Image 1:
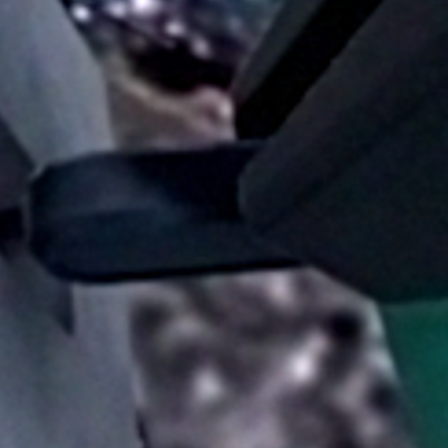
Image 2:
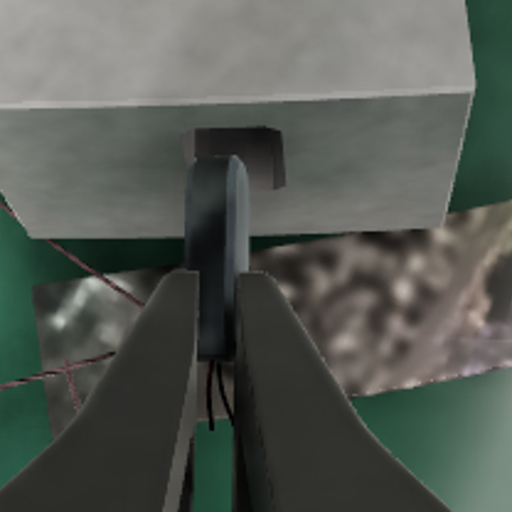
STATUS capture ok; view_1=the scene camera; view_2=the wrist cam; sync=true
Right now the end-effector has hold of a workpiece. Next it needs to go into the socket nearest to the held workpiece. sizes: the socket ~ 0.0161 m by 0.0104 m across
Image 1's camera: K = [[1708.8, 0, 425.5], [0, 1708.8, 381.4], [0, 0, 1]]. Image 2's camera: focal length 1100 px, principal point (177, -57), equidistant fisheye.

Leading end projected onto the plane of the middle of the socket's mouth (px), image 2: (219, 153)
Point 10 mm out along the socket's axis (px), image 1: (185, 191)

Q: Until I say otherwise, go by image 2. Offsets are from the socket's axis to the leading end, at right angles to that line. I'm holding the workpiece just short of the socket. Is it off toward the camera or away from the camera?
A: It's off toward the camera.

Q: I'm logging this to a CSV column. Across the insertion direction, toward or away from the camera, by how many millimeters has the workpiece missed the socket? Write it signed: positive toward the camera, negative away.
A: 2.0

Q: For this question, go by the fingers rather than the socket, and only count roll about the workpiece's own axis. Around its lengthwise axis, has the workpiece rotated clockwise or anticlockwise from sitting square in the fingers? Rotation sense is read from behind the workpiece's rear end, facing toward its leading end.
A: Anticlockwise
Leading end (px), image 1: (26, 226)
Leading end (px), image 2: (219, 157)
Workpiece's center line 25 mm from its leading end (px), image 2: (214, 395)
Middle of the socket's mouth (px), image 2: (235, 161)
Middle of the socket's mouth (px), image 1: (30, 222)

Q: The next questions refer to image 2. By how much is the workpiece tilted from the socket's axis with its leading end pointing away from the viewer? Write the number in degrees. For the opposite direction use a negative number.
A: -11

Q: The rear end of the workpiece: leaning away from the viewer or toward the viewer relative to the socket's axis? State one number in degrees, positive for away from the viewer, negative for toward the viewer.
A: 11
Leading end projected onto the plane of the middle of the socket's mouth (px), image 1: (19, 227)
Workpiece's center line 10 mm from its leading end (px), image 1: (191, 213)
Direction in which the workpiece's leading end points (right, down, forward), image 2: [0.03, -0.91, 0.42]
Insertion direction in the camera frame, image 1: [-0.98, 0.19, 0.06]
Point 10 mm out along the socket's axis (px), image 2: (234, 248)

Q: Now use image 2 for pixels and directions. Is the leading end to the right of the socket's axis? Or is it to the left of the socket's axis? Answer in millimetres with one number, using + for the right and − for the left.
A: -1.7
